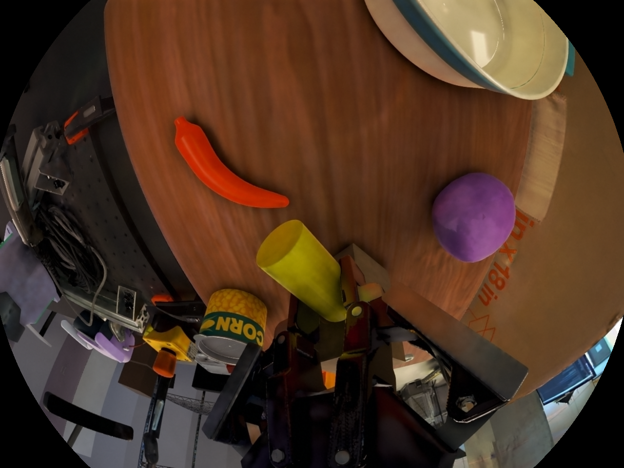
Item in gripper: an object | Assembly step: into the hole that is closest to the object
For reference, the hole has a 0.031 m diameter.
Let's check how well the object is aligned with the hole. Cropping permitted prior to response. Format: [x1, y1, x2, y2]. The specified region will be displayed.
[180, 200, 390, 410]
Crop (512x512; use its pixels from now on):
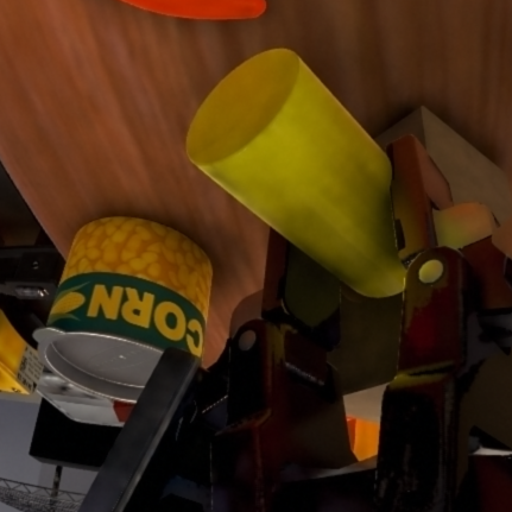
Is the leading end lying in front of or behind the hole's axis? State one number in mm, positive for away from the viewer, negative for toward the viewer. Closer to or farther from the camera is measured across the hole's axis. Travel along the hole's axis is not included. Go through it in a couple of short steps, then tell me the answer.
Leading end at (391, 246), hole at (373, 251)
Gap along the axis ≈ 5.4 mm
Pushed straight in, it lands at (404, 253)
Its miss has a component of 27.9 px toward the viewer
Scale that way ≈ 2.31 px/mm
Offset = 27.9 / 2.31 = 12.1 mm
Final answer: -12.1
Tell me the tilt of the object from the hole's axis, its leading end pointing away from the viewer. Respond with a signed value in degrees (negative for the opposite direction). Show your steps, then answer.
If it were straight, the object would be seen about 50° from end-on
It's seen about 42° from end-on
Its tail end leans 50 - 42 = 8° toward the viewer, so its leading end points away from the viewer
Final answer: 8
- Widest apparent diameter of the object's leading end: 114 px
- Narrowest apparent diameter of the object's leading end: 83 px
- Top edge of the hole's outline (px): (400, 204)
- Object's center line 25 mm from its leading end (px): (337, 197)
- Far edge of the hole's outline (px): (346, 235)
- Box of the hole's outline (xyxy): [336, 202, 415, 302]
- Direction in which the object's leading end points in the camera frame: [0.58, 0.64, 0.50]
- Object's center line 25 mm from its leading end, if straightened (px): (320, 205)
